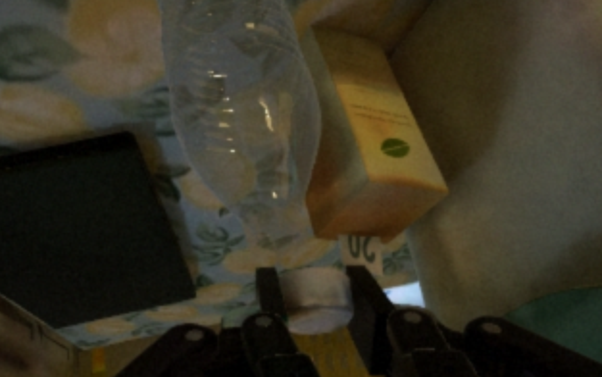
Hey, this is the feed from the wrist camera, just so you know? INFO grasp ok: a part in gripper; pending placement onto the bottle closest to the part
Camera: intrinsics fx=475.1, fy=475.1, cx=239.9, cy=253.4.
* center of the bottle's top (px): [279, 244]
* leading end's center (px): [310, 284]
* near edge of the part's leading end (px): [306, 266]
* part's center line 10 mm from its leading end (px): [313, 310]
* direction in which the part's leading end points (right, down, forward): [-0.03, -0.87, 0.50]
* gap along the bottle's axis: 0.0183 m
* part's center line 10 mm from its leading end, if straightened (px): [317, 310]
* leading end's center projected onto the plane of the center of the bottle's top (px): [298, 240]
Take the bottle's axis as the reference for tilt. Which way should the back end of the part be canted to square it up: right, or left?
It should be canted right.
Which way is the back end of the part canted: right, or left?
It's canted left.
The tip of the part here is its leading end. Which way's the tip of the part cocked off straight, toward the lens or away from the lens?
Away
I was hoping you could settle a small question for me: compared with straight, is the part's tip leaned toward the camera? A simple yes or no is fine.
No
